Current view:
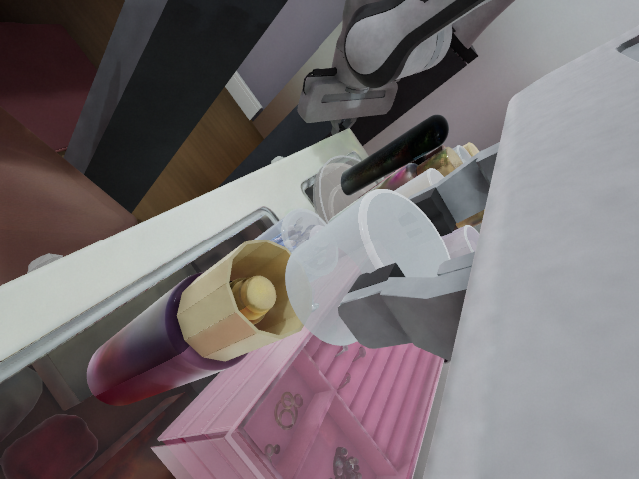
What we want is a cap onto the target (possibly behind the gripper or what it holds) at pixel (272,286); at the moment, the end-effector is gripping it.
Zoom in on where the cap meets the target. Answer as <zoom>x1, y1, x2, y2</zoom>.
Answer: <zoom>150, 150, 470, 470</zoom>
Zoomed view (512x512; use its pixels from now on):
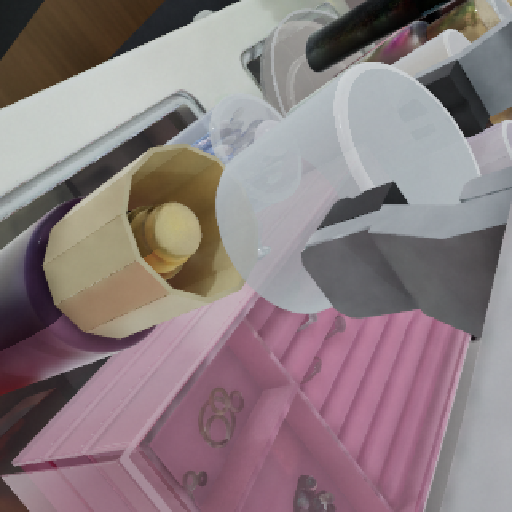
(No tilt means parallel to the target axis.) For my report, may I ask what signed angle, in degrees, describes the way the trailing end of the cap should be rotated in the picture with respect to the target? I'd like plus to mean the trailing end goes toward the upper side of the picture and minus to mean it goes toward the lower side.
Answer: -3°
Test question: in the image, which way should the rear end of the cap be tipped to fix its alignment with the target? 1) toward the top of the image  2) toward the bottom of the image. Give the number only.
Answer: 2
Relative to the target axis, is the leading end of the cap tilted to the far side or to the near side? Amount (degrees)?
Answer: Far side, 4 deg
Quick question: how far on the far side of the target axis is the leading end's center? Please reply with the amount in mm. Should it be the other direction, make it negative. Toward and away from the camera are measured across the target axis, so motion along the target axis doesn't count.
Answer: 22
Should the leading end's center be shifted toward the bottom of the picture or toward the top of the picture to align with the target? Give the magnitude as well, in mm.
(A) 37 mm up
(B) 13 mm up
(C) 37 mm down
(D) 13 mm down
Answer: B
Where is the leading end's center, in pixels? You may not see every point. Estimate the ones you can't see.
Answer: (290, 224)
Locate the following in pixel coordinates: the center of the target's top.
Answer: (196, 218)
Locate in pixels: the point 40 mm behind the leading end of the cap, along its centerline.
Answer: (398, 162)
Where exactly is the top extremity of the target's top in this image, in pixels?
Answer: (160, 143)
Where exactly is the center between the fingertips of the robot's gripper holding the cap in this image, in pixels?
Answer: (376, 177)
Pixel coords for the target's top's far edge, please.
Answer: (248, 194)
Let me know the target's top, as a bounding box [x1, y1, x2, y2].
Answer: [122, 143, 258, 302]
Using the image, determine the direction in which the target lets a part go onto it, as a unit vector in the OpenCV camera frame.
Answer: [-0.67, 0.41, 0.62]
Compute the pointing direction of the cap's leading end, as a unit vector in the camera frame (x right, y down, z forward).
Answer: [-0.60, 0.45, 0.66]
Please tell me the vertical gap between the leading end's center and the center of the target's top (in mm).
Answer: 8 mm
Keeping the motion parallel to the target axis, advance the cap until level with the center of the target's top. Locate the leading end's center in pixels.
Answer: (270, 233)
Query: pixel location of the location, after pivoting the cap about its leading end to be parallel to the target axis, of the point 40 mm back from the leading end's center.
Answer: (408, 169)
